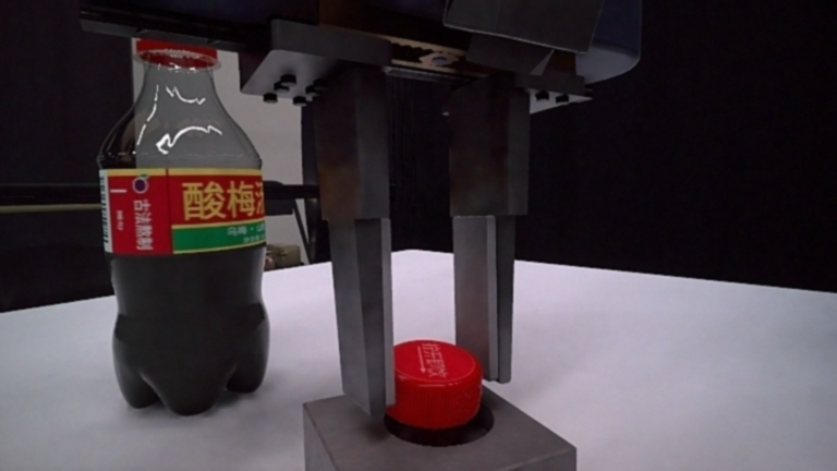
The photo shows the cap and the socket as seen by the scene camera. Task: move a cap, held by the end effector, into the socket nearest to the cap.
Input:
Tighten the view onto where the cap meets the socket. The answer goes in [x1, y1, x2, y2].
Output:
[310, 261, 520, 471]
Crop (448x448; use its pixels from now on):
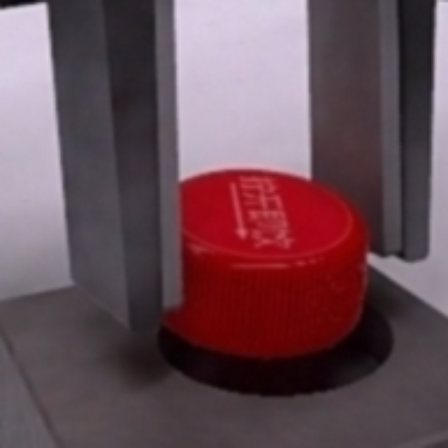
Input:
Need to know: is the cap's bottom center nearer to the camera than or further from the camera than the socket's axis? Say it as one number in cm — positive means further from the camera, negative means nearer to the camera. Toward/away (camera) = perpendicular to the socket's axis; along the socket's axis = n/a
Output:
0.33
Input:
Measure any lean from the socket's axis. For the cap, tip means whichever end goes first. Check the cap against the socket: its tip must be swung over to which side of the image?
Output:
Right
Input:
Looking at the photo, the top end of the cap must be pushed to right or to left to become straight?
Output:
left
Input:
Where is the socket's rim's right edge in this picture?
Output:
(393,332)
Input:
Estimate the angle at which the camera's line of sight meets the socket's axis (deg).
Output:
63 degrees
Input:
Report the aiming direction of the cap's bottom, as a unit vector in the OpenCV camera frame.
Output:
[-0.07, 0.97, 0.22]
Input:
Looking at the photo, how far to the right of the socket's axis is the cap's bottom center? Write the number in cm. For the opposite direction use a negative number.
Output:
-0.29
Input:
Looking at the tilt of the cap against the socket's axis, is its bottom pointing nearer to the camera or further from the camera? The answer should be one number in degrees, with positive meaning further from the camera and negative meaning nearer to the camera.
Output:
7
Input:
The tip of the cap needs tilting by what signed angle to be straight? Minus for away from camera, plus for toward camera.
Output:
+7°
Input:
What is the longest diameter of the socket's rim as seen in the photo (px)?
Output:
235 px
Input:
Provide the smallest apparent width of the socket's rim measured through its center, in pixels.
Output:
114 px
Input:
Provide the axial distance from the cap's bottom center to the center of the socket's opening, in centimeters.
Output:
0.39 cm
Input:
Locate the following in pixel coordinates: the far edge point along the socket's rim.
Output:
(273,282)
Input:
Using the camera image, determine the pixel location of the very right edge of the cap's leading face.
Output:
(361,302)
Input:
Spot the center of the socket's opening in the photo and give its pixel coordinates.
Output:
(274,332)
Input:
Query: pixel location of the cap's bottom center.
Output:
(253,294)
